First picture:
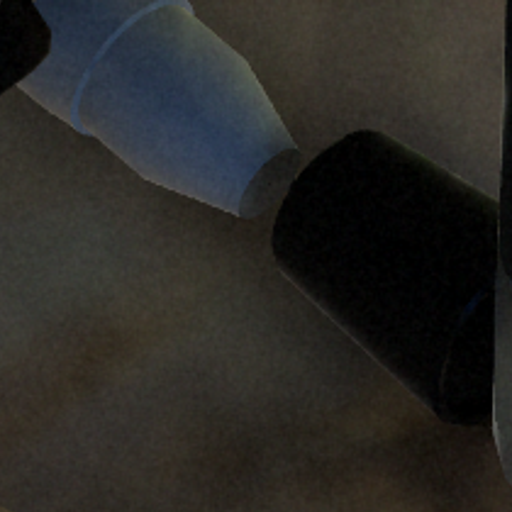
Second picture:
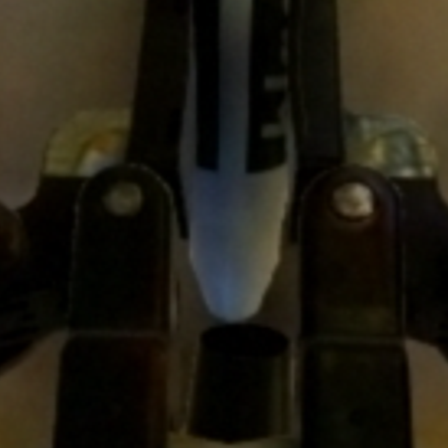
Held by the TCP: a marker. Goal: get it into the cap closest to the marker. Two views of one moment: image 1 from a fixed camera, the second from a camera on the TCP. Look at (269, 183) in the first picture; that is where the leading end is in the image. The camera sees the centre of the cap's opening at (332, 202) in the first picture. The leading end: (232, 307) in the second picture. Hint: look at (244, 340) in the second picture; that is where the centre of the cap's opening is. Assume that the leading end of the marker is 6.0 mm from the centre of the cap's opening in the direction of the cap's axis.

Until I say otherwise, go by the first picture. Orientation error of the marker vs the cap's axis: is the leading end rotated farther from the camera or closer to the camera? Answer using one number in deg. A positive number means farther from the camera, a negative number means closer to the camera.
+8
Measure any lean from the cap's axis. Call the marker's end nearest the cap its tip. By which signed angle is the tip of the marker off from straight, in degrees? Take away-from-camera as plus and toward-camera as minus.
+8°
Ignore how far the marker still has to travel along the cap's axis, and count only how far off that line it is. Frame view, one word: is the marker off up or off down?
down
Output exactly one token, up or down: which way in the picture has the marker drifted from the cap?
down
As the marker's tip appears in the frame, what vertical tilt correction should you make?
Tip tilted up
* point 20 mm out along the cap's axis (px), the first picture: (184, 90)
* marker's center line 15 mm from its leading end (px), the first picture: (156, 86)
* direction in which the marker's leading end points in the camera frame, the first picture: [0.70, 0.63, -0.34]
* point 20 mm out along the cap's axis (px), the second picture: (251, 230)
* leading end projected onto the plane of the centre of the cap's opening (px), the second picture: (231, 339)
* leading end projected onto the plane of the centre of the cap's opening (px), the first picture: (314, 217)
